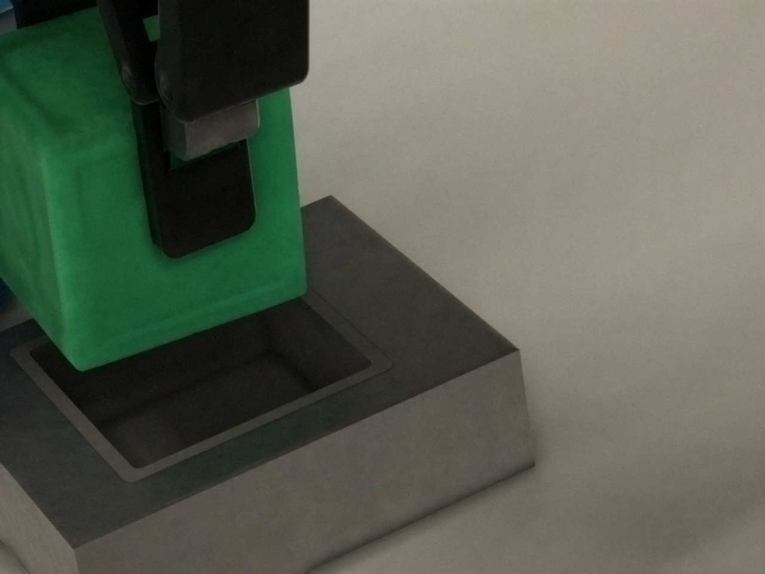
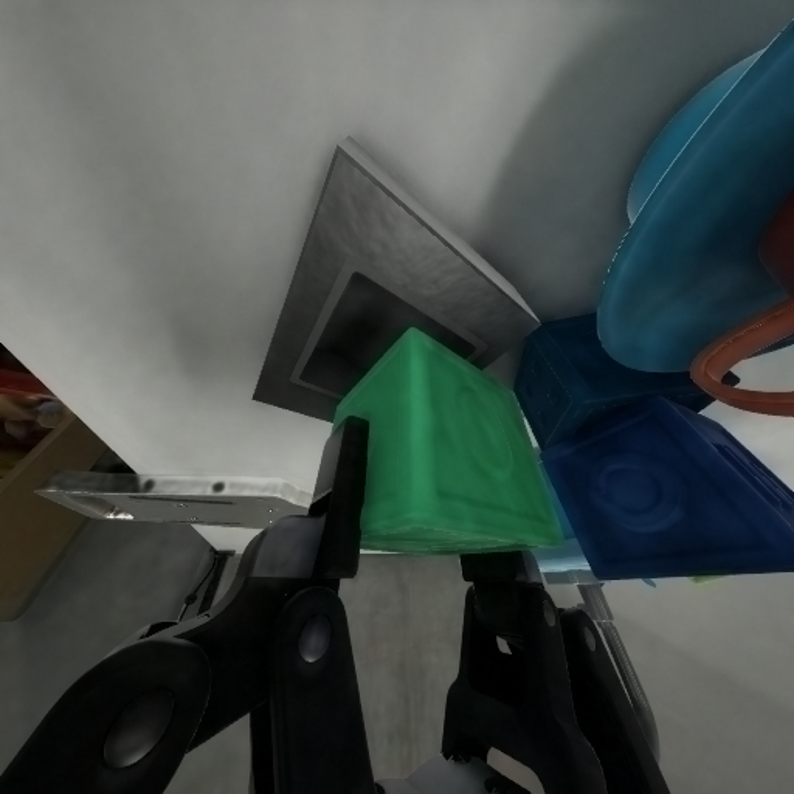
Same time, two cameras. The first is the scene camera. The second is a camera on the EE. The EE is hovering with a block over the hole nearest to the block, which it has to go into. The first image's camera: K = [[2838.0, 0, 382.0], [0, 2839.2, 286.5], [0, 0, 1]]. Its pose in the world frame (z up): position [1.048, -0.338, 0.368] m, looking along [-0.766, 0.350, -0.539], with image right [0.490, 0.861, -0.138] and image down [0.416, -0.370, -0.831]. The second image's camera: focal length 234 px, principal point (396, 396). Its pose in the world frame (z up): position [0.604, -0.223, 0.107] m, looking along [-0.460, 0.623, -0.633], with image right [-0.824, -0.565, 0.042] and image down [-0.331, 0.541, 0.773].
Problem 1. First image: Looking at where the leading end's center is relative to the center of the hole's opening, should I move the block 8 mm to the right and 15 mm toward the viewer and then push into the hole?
No. Tilt the block's rear end 4° to the left, pivoting on its leading end. Then make that move, and slide it straight in.
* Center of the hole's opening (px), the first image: (197, 357)
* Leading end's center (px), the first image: (144, 278)
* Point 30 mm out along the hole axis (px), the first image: (173, 240)
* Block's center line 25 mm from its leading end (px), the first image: (131, 180)
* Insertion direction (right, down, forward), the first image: [0.14, 0.83, 0.54]
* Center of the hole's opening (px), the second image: (384, 364)
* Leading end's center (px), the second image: (420, 398)
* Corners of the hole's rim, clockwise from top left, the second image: (354, 268), (478, 348), (399, 416), (297, 379)
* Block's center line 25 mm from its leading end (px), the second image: (423, 453)
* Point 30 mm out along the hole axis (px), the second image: (384, 423)
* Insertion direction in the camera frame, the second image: [-0.04, -0.77, 0.63]
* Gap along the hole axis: 13 mm
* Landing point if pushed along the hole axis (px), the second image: (417, 376)
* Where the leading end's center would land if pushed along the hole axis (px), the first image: (155, 327)
